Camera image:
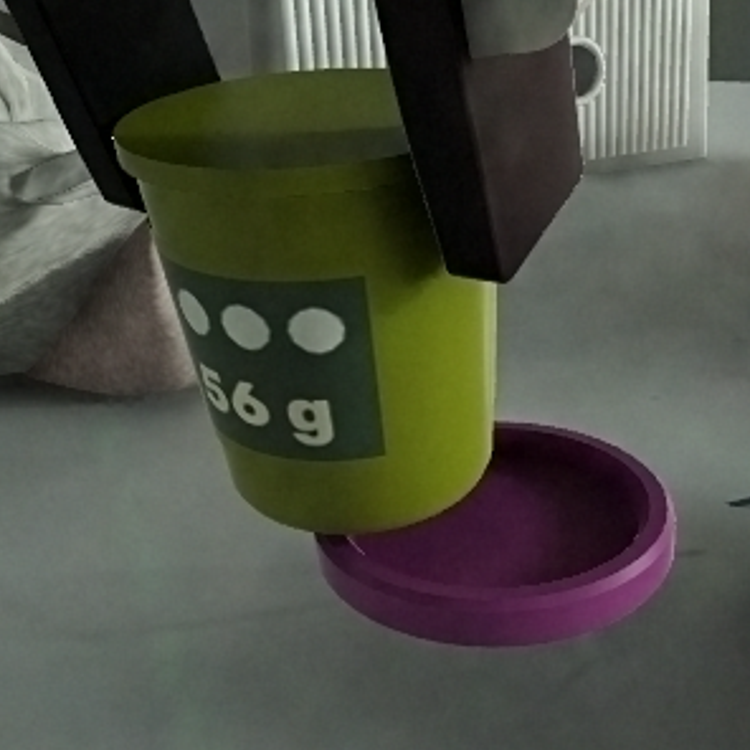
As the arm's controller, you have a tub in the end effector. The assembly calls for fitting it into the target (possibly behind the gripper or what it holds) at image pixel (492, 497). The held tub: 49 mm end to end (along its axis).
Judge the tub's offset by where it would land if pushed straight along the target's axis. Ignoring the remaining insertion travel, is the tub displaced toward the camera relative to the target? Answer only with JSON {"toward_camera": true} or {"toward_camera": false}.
{"toward_camera": false}
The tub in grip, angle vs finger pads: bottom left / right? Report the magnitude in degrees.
0°
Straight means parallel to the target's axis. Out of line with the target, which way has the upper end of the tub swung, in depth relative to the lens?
Toward the lens
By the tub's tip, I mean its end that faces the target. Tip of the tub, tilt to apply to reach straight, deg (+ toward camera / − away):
5°
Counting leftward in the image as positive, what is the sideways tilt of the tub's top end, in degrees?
2°
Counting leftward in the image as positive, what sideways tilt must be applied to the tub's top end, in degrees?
-2°
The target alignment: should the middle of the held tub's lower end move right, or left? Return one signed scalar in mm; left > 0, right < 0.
-18
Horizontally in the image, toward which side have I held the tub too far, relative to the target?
The left.
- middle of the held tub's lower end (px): (362, 458)
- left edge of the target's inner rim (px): (338, 503)
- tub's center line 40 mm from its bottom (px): (333, 186)
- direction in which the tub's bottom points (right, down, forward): [0.04, 0.87, 0.48]
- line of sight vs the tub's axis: 58°
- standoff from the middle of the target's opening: 4 mm
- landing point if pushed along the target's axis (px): (364, 480)
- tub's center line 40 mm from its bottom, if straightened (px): (344, 179)
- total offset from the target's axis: 19 mm
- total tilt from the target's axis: 5°
